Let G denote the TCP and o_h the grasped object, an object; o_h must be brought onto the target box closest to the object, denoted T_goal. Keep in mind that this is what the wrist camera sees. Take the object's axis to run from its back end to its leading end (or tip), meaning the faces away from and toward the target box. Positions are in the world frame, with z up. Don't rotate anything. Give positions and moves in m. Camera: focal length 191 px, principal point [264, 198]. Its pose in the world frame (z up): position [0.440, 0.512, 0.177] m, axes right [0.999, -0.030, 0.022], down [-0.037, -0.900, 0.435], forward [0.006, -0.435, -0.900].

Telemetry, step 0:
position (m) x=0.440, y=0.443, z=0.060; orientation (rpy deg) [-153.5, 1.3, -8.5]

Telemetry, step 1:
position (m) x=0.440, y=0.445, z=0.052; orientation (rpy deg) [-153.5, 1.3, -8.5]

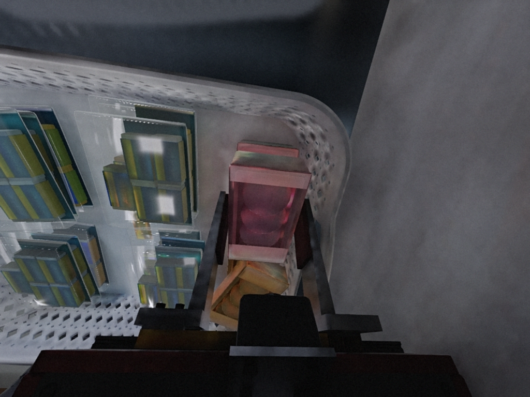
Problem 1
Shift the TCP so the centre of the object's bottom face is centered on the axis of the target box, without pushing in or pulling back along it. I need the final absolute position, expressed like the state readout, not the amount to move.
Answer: x=0.440, y=0.445, z=0.052
